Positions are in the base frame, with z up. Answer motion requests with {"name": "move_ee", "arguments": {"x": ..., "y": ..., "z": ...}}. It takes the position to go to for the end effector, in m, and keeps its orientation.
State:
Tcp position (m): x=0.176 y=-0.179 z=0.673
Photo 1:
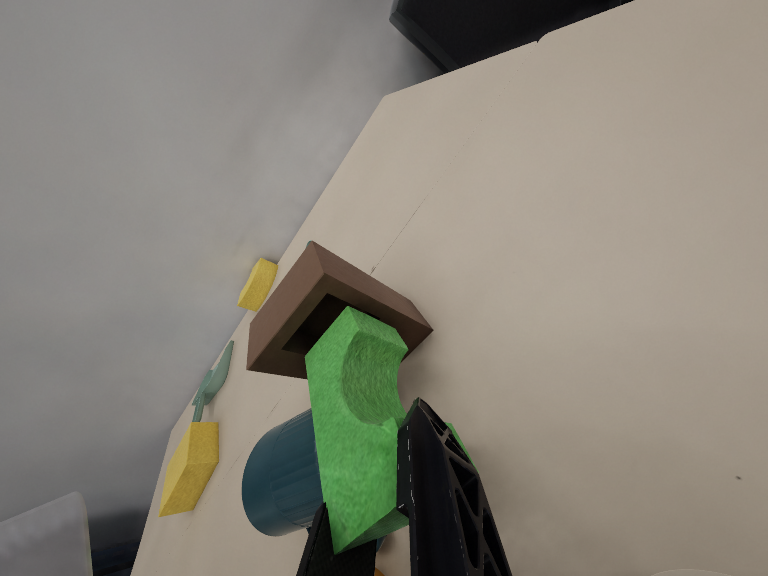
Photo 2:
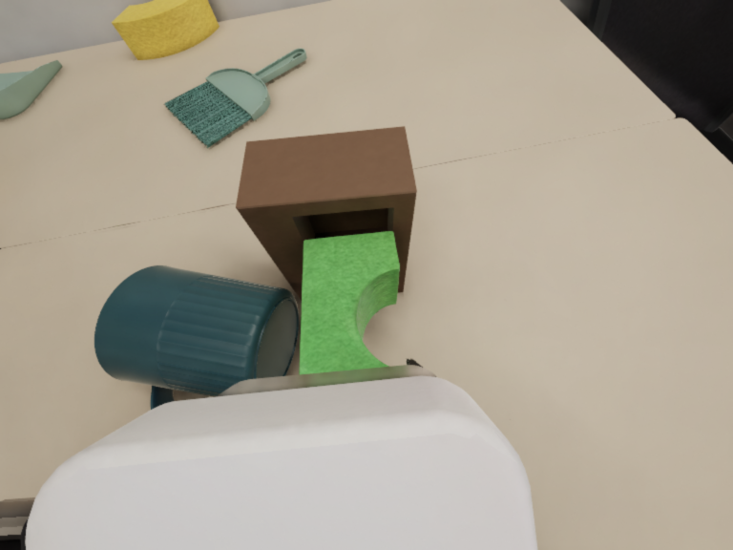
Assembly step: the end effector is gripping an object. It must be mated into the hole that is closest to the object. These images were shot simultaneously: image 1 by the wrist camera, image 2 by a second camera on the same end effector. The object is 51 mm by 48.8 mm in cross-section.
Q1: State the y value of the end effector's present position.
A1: -0.179 m
